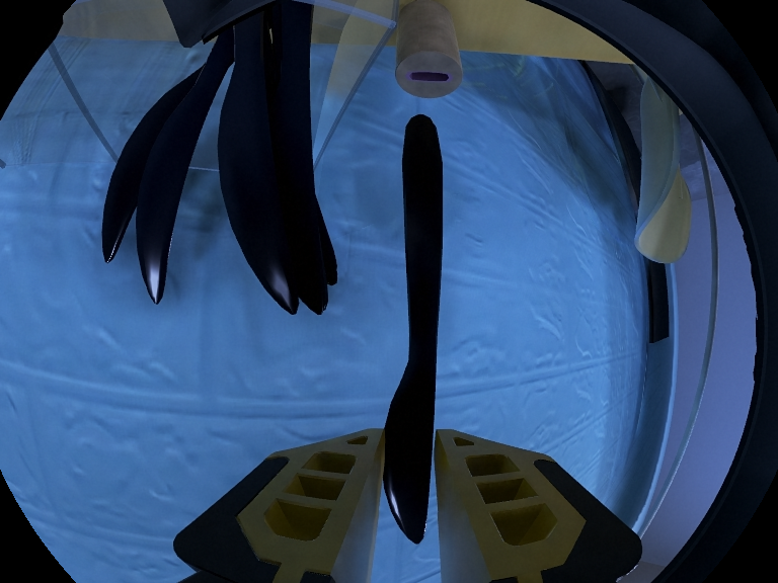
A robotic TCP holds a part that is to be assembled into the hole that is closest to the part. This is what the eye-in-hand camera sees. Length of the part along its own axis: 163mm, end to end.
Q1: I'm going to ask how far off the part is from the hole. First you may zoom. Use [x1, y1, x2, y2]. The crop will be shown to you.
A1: [290, 20, 540, 270]
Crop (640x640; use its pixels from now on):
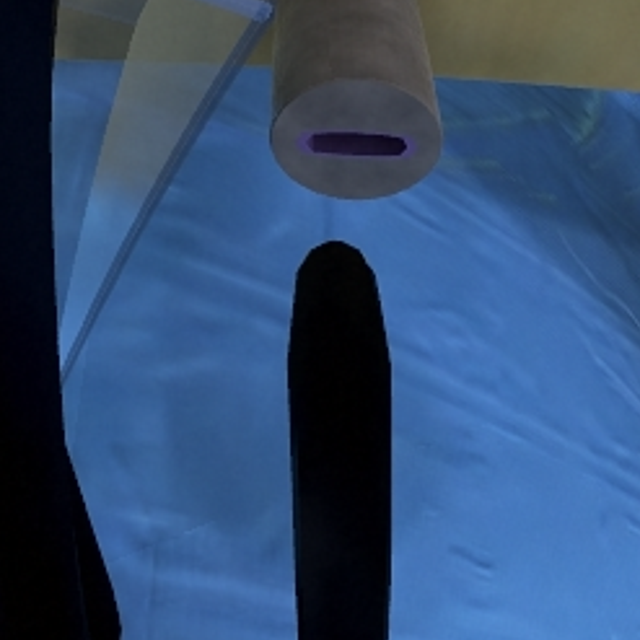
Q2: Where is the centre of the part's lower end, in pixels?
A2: (336, 246)
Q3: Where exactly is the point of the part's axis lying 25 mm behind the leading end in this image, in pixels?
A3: (336, 393)
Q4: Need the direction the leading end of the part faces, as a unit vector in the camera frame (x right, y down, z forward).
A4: [0.04, -1.00, 0.06]
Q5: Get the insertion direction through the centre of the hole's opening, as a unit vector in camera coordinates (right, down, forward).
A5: [0.04, -0.99, 0.13]
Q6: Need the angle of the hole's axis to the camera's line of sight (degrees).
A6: 41
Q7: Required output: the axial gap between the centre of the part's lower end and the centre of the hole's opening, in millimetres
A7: 23.1
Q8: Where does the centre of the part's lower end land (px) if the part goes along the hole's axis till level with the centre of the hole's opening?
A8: (333, 146)
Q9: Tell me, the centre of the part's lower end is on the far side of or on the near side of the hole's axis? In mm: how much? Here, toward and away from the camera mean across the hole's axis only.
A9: 0.5 mm to the far side
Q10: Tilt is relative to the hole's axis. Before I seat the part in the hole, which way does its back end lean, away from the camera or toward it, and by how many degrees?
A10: Away from the camera, by 4 degrees.
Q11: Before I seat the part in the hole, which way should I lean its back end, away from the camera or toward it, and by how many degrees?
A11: Toward the camera, by 4 degrees.
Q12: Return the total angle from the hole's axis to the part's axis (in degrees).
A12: 4
